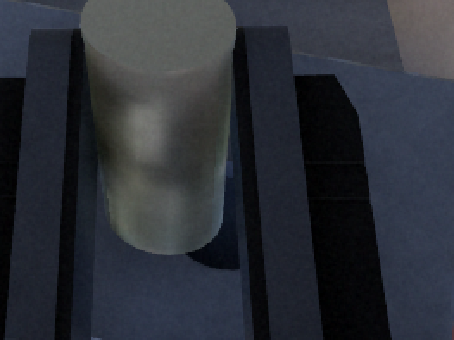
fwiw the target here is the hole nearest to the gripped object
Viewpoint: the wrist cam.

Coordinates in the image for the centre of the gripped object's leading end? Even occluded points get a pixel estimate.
(163, 212)
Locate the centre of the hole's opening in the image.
(225, 214)
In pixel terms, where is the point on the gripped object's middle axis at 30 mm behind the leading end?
(160, 71)
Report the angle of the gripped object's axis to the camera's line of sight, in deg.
33°
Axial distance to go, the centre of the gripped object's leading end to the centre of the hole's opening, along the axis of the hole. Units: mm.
Unclear from nearly end-on: probably 32 to 53 mm. A side view would settle it.
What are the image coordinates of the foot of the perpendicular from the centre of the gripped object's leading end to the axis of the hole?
(236, 192)
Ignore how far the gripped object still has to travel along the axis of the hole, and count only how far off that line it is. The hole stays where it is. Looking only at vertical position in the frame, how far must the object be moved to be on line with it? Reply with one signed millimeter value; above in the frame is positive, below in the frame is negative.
+2.4 mm
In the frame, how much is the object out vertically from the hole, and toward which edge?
2.4 mm, toward the bottom edge
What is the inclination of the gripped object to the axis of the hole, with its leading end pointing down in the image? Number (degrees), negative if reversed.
28
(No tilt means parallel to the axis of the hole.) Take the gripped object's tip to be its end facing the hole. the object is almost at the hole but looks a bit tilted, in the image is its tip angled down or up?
its tip is angled down.
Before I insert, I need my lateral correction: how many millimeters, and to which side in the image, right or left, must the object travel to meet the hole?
10.1 mm, right
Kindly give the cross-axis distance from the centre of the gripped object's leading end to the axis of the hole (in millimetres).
10.3 mm
